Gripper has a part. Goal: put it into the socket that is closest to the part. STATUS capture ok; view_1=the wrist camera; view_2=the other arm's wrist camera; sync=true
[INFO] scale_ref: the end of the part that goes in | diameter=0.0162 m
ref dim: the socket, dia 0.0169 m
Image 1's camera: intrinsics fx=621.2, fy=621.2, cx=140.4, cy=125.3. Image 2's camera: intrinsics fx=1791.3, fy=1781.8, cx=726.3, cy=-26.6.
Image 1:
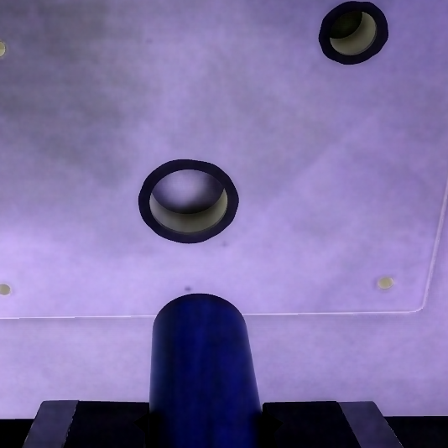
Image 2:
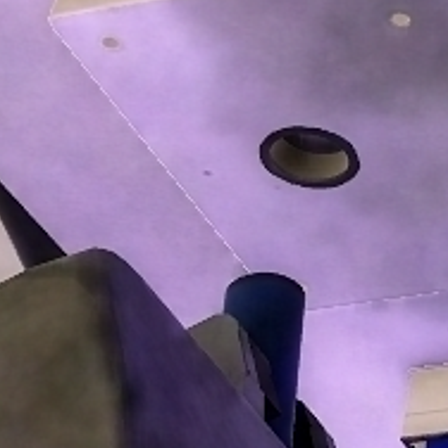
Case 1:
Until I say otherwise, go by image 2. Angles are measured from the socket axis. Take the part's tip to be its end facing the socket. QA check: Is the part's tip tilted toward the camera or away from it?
The tip is tilted 5° away from the camera.
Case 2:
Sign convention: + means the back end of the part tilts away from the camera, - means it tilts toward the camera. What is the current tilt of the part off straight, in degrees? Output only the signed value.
-5
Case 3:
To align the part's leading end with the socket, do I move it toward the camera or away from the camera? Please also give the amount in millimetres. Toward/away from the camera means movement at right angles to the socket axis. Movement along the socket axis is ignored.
2.1 mm toward
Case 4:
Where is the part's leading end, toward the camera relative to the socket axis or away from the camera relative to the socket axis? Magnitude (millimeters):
2.1 mm away
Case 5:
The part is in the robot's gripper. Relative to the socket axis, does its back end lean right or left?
right
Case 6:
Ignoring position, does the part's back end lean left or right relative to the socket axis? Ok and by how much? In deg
6° right
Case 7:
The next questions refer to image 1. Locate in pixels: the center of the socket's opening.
(188, 203)
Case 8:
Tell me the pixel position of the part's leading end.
(199, 331)
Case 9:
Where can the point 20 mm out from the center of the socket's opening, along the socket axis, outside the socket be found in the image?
(192, 262)
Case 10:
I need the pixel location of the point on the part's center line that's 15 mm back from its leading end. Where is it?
(203, 396)
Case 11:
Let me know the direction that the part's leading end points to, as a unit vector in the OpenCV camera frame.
[0.05, -0.33, 0.94]
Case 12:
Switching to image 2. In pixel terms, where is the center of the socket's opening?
(309, 158)
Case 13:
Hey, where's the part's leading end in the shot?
(265, 294)
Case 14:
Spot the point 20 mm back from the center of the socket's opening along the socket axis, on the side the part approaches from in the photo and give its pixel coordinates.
(291, 232)
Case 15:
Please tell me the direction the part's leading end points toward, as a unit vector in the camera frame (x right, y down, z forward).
[-0.09, -0.68, 0.73]
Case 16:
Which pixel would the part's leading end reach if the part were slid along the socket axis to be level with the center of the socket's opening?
(298, 162)
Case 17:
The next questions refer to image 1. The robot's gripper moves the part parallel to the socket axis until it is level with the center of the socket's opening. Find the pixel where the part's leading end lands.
(191, 214)
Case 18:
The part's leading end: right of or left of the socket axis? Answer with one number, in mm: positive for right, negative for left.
0.4
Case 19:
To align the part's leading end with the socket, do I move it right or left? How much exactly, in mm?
0.4 mm left
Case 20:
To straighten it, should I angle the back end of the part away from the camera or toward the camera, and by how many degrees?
Away from the camera, 7 degrees
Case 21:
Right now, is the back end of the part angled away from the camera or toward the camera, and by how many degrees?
Toward the camera, 7 degrees
